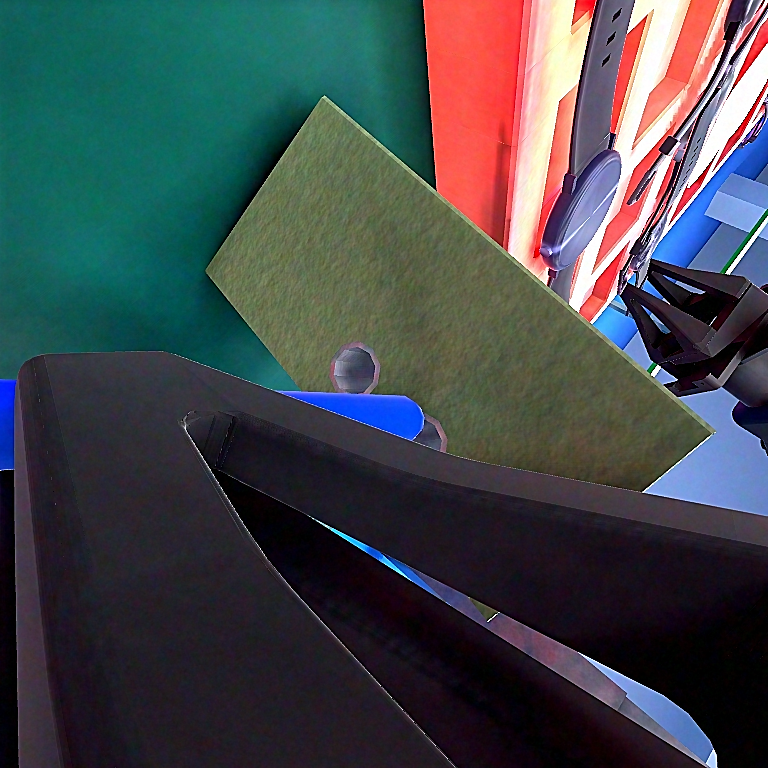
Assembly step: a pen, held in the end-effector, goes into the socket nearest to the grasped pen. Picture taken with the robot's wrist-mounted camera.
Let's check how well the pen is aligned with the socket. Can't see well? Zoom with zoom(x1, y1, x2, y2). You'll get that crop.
zoom(320, 330, 490, 500)
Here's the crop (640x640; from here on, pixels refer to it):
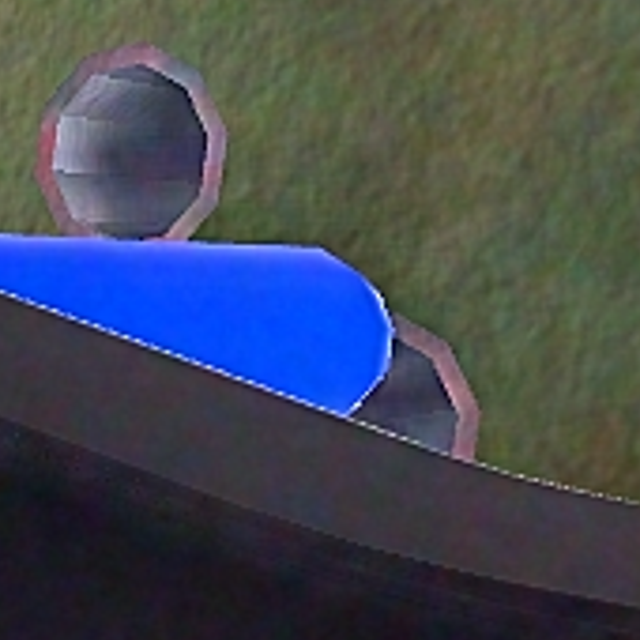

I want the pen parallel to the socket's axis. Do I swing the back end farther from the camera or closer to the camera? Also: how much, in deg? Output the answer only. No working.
15° closer

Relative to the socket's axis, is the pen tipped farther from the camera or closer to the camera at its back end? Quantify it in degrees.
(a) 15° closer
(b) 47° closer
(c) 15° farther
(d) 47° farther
c

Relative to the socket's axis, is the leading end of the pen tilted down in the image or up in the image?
Down

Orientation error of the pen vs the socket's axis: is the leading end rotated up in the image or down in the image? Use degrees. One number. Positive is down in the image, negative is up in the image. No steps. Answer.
3

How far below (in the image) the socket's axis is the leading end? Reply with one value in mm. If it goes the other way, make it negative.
-4.1

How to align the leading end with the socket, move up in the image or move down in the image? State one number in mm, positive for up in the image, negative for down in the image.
-4.1

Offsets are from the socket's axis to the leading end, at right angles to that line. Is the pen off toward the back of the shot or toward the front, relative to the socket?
Toward the front

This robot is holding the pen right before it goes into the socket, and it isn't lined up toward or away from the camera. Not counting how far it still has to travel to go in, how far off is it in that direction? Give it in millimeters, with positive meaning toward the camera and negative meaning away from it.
+3.4 mm

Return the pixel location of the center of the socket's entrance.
(366,426)

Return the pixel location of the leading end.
(343,338)

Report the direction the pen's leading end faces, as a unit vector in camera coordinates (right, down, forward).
[0.67, 0.04, 0.74]

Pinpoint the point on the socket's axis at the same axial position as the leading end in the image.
(285,440)

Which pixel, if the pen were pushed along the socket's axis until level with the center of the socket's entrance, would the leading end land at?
(421,333)
